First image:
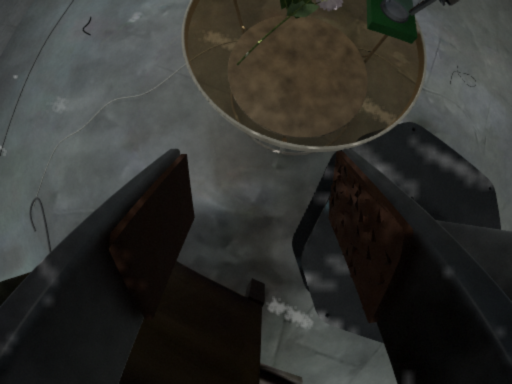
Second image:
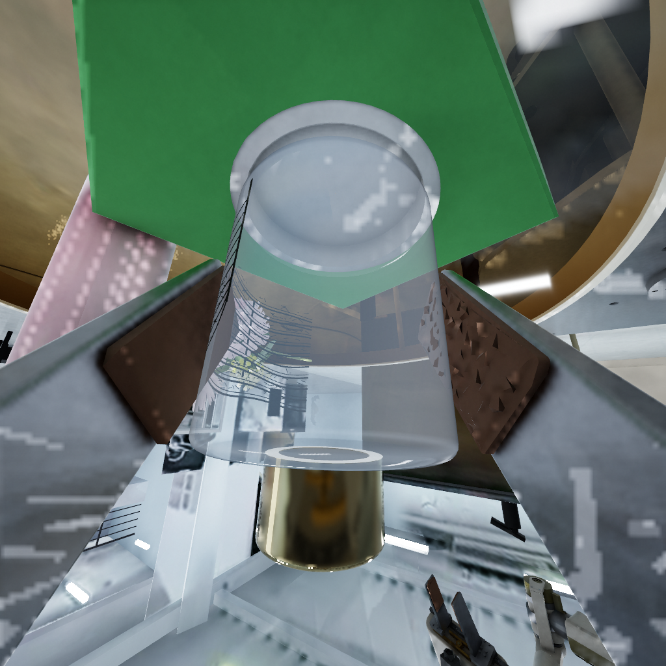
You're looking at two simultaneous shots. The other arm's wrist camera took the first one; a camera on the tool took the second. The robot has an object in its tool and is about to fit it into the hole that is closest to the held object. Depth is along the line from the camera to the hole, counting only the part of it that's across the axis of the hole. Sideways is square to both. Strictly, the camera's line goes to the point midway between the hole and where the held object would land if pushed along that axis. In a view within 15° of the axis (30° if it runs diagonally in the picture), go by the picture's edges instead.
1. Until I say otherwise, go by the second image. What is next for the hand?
Shift the object 3.8 mm further from the camera. Then guide it straight in.

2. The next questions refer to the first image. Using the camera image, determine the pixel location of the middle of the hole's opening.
[394, 10]

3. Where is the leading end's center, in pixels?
[397, 8]

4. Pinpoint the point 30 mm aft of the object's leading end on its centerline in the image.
[401, 1]

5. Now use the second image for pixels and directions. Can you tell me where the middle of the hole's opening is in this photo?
[334, 218]

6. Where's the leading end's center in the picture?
[334, 228]

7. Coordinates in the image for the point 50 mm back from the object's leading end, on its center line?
[328, 360]

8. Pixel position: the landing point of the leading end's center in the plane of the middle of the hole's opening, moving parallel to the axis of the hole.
[334, 210]

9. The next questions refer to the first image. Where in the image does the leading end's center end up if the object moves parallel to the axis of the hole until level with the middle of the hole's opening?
[395, 10]
